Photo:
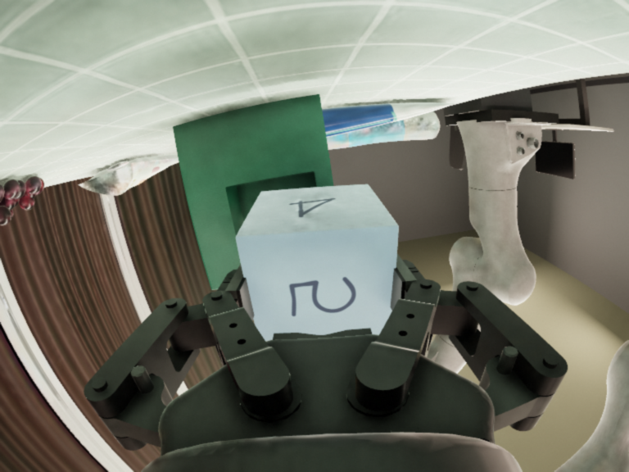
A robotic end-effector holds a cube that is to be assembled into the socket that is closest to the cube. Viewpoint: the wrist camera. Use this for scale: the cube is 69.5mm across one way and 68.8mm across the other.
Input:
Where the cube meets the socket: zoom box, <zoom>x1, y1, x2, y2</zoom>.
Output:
<zoom>180, 90, 500, 410</zoom>
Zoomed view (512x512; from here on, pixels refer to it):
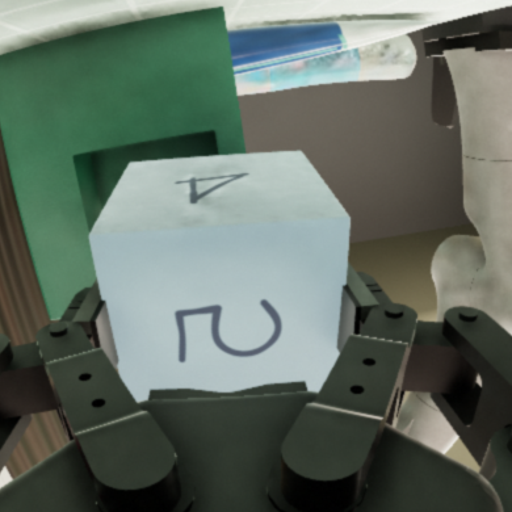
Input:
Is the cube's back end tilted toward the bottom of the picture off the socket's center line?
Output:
yes
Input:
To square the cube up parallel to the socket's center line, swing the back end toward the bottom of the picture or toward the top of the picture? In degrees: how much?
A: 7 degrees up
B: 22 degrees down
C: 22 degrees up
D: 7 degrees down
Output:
A
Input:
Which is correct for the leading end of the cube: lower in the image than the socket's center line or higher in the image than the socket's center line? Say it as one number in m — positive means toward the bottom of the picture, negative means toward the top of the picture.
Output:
0.0013
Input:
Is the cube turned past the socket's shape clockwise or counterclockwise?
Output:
clockwise
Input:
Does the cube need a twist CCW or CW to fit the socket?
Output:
It needs a 5° twist CCW.
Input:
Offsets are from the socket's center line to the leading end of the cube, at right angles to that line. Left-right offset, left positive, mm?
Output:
-31.6 mm
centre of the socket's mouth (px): (154, 211)
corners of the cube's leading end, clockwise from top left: (128, 161), (301, 149), (300, 296), (150, 306)
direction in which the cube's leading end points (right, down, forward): [-0.01, -0.41, 0.91]
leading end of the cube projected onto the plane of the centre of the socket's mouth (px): (219, 214)
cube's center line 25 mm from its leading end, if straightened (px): (222, 253)
